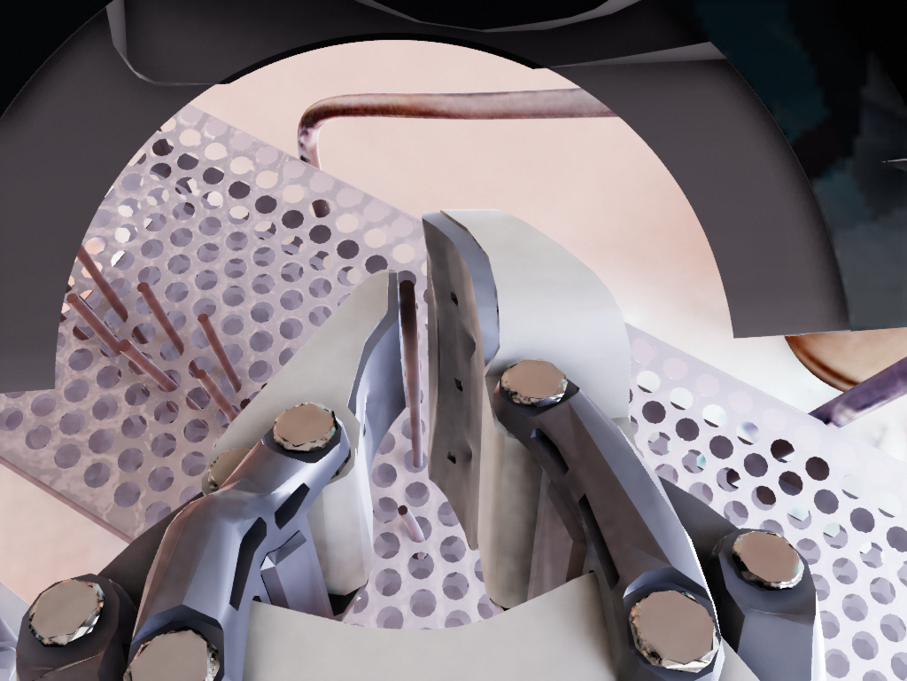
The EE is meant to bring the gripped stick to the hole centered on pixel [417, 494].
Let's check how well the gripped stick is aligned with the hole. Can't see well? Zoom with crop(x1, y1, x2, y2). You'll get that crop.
crop(330, 380, 480, 530)
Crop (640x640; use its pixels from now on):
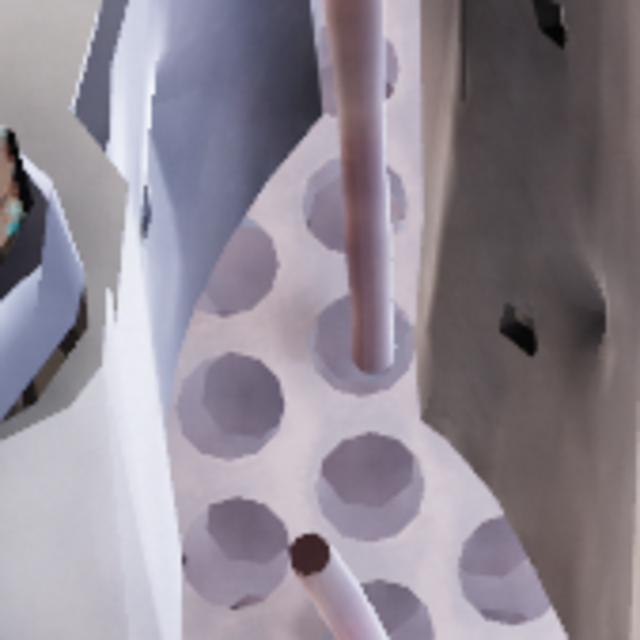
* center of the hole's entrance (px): (370, 487)
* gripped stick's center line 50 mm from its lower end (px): (359, 137)
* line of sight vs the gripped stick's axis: 15 deg
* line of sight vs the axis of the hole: 12 deg
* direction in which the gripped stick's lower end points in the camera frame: [-0.03, 0.40, 0.91]
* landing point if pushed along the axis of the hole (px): (373, 366)
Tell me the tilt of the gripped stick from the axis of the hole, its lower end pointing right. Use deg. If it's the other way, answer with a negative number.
0
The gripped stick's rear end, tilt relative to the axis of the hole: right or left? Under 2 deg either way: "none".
none
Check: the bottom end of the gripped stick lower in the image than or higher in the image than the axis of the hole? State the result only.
higher
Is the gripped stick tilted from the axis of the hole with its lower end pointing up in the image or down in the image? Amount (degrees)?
0 deg
